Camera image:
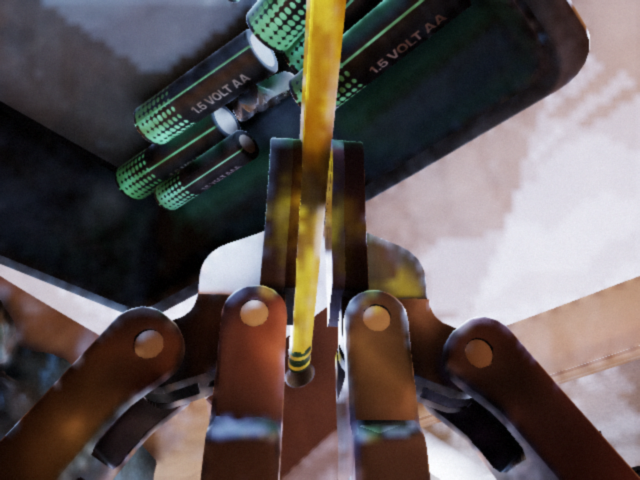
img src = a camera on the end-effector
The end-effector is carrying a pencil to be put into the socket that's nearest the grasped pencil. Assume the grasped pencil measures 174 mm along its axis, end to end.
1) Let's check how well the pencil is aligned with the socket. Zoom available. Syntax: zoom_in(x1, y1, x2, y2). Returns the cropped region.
zoom_in(240, 310, 340, 410)
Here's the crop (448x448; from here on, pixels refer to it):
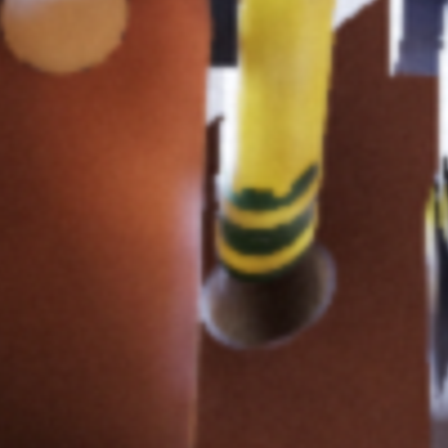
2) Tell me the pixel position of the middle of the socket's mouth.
x=268, y=289
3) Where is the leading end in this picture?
x=268, y=250
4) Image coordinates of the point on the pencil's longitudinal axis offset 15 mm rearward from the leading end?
x=275, y=147
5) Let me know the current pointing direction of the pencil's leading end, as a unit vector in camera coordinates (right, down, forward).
[-0.06, 0.66, 0.75]
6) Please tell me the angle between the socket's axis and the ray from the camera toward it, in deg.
31
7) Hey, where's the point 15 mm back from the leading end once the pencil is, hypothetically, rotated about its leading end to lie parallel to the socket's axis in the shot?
x=274, y=139
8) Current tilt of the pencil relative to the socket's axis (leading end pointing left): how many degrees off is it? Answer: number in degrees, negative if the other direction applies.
0
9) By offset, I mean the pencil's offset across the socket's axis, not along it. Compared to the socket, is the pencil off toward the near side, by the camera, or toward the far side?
Toward the near side, 1.9 mm.
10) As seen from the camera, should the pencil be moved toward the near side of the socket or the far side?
far
